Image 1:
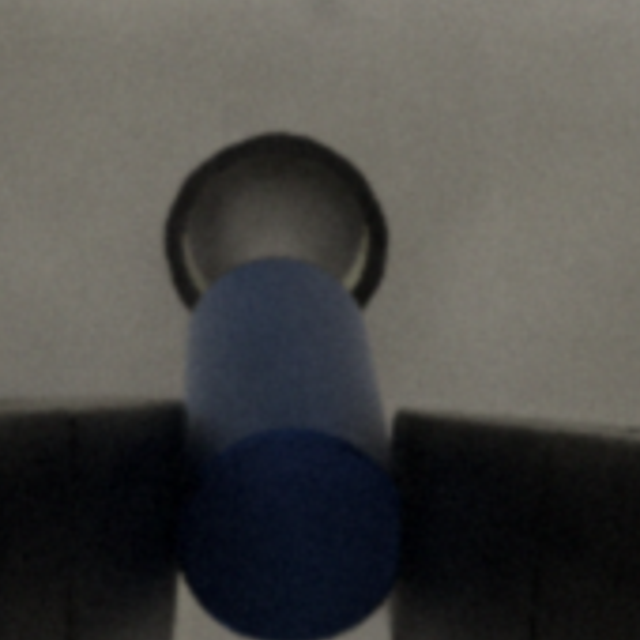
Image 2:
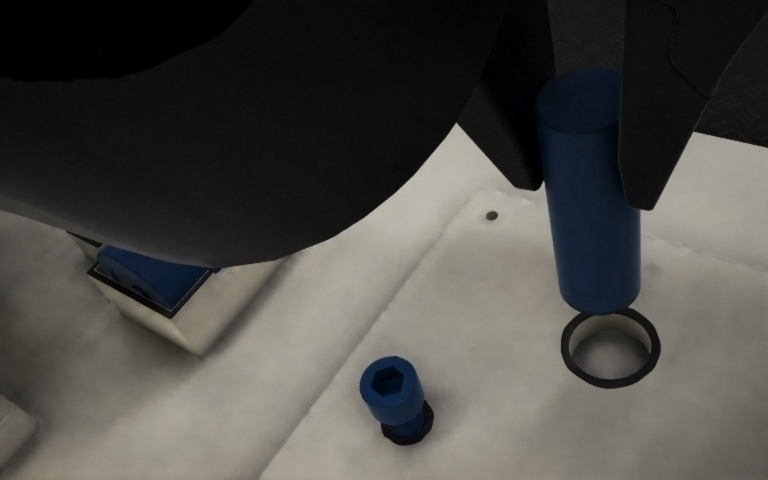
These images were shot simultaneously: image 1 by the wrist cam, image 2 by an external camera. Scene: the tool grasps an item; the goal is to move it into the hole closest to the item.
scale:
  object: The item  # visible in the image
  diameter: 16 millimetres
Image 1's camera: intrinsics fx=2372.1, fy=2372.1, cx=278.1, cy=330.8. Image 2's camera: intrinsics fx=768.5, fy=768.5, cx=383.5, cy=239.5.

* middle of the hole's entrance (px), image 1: [275, 243]
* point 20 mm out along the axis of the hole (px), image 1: [277, 297]
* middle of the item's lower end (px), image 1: [276, 343]
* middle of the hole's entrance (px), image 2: [609, 344]
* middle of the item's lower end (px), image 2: [599, 284]
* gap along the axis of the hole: 26.2 mm
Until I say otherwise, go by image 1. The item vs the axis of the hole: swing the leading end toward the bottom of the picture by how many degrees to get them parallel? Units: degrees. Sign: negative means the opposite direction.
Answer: -0.1
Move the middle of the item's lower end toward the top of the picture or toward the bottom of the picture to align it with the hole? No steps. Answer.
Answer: up
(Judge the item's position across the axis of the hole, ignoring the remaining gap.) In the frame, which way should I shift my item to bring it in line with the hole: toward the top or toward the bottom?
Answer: top
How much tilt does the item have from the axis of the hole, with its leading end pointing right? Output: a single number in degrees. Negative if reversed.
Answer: -0.6
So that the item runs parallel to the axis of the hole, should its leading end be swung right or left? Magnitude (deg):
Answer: 0.6° right
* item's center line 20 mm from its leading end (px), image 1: [282, 412]
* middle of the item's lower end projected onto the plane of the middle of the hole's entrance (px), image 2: [605, 353]
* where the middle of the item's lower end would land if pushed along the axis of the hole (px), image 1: [274, 268]
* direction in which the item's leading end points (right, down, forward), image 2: [0.25, 0.64, 0.73]
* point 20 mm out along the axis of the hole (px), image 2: [604, 292]
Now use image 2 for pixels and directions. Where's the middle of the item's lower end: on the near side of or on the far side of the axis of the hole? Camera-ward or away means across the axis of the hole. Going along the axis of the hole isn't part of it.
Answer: near side
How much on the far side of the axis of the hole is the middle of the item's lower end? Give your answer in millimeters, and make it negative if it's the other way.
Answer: -2.4
